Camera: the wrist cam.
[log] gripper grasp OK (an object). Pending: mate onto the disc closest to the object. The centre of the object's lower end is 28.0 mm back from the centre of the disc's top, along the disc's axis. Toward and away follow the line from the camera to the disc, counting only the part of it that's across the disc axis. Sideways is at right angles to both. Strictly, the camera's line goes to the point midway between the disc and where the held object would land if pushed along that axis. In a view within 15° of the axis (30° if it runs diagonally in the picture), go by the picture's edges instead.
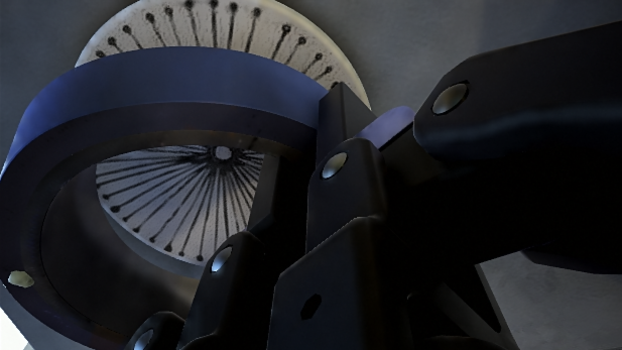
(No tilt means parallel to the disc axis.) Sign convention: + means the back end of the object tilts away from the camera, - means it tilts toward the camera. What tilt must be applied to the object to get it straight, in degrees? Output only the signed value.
-4
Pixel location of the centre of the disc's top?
(221, 153)
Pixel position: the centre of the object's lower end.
(206, 200)
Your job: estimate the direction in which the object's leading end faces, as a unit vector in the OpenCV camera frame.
[-0.14, -0.64, 0.76]
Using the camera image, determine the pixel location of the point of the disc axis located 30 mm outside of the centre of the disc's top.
(198, 200)
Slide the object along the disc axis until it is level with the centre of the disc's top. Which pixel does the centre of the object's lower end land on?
(226, 156)
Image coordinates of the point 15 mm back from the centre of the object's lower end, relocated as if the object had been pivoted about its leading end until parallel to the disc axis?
(191, 230)
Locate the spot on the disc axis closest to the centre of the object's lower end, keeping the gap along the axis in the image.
(200, 197)
